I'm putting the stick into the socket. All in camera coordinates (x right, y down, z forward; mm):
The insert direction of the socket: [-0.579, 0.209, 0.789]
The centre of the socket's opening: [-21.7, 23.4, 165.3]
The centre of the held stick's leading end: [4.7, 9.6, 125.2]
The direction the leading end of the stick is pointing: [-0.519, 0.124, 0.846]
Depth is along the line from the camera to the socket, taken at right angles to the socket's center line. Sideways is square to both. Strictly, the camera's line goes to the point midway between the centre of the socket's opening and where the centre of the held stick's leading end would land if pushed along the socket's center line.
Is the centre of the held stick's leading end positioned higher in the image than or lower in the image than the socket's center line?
Higher
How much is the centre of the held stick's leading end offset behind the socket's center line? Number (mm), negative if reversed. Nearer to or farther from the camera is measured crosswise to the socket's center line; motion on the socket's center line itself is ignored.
-2.0
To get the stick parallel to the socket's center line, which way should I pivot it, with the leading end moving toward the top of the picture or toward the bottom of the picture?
Down
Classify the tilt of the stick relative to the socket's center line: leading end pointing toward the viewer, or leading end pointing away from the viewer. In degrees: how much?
Away, 5 deg
